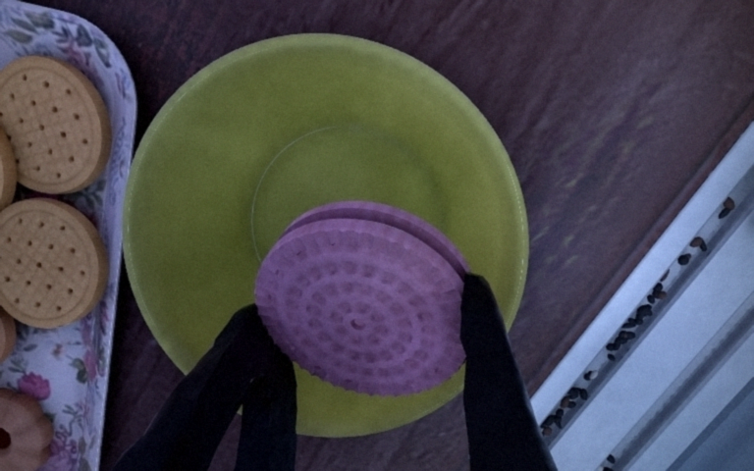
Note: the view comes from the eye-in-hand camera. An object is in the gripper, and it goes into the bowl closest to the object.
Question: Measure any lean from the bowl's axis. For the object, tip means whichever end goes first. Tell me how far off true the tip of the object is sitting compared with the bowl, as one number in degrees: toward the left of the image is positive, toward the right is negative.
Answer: -8°
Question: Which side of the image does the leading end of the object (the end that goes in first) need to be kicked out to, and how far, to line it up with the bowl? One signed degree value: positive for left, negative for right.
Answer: 8°
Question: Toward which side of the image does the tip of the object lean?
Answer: Right
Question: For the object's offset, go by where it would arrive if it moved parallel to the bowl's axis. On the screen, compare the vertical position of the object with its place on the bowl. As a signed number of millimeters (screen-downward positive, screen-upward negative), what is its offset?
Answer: +1.8 mm
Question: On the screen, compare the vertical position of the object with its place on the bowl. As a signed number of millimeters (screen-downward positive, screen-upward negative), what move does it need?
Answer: -1.8 mm
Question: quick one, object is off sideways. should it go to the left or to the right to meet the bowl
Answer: to the left
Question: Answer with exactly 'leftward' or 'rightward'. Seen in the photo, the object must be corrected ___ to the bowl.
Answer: leftward
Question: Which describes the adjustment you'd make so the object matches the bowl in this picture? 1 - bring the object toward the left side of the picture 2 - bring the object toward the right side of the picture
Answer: 1
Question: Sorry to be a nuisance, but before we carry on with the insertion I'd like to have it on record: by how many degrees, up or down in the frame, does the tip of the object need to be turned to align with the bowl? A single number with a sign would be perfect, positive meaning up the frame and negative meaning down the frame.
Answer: -22°
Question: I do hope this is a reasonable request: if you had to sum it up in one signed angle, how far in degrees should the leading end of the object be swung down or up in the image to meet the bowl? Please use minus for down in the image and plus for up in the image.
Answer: -22°
